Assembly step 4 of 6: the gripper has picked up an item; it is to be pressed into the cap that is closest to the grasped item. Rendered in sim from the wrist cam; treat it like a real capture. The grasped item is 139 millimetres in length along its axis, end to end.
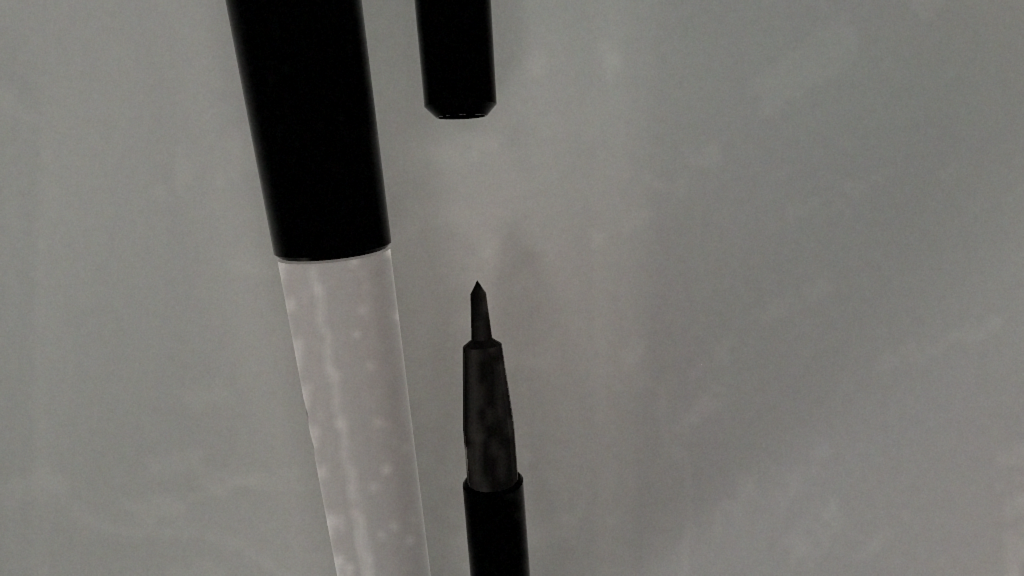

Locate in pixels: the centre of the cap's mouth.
[461, 116]
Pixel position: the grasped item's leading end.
[477, 280]
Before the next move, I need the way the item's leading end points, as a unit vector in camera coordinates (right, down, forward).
[-0.07, -0.99, -0.09]
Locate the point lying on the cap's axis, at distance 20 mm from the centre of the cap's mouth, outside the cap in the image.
[471, 255]
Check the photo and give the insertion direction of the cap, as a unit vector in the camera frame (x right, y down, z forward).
[-0.05, -0.96, -0.26]
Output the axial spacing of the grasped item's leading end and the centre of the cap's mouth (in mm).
23.5 mm
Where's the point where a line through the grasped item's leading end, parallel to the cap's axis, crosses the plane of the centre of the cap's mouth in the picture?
[465, 115]
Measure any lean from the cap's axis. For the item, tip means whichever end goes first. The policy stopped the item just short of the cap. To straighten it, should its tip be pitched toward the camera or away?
Its tip should be pitched toward the camera.
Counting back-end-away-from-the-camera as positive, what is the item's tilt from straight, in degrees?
-10 degrees
